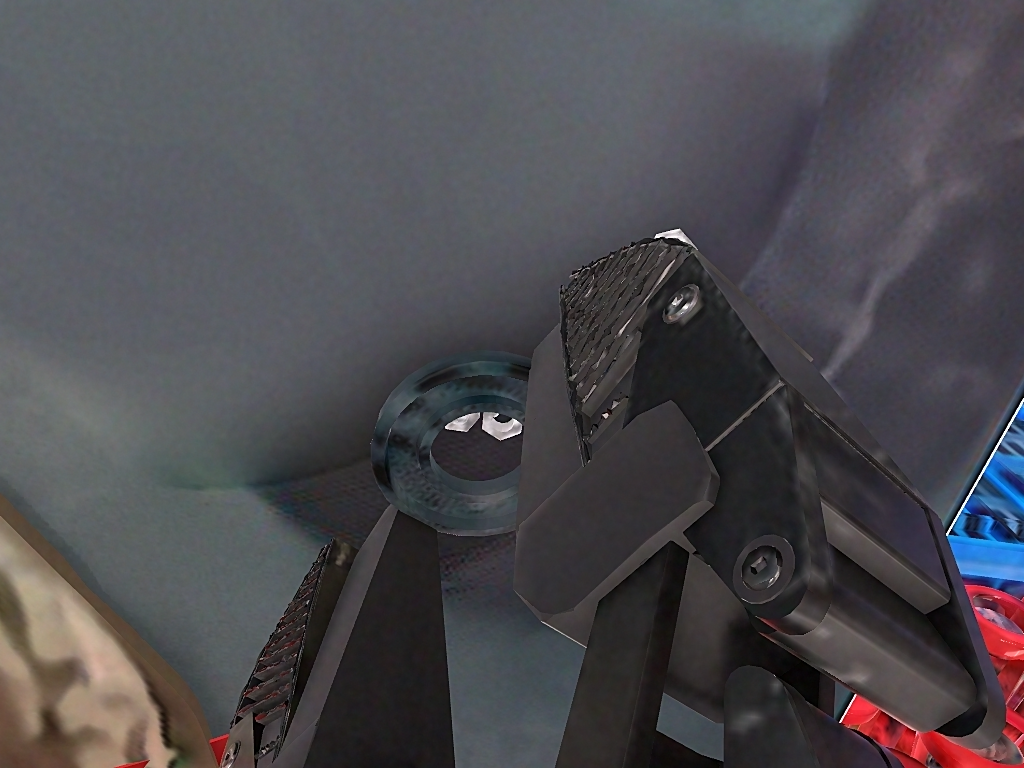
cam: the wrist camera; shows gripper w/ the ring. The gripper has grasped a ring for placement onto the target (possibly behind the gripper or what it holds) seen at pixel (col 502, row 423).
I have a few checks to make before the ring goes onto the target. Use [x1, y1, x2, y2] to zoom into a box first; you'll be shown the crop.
[280, 260, 620, 600]
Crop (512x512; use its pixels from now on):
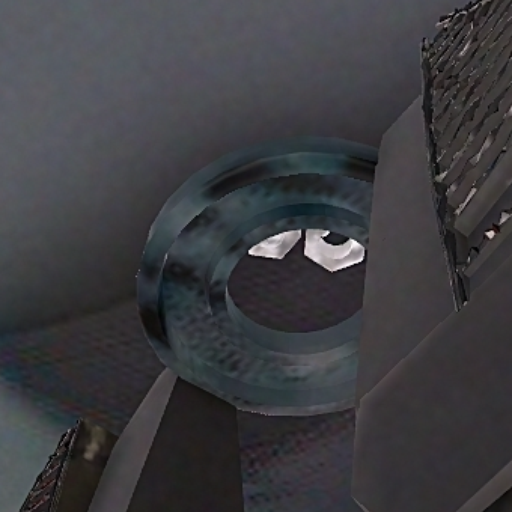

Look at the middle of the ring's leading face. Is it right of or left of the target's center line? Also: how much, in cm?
0.45 cm left

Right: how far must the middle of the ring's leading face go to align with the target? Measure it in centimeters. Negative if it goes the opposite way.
0.45

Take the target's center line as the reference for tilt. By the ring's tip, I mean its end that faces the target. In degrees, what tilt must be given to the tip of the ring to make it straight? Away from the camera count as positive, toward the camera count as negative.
+5.8°

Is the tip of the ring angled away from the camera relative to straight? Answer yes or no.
no

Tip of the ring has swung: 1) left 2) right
1

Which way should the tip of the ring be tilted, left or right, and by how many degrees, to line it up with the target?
Right, 7.2 degrees

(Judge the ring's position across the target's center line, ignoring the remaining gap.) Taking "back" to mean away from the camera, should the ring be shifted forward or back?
forward
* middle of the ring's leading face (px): (302, 273)
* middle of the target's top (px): (334, 245)
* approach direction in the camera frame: [0.01, -0.44, 0.90]
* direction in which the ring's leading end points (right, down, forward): [-0.11, -0.54, 0.84]
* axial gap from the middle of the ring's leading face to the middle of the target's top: 0.47 cm
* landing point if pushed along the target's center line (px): (304, 257)
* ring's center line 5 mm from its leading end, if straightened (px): (301, 291)
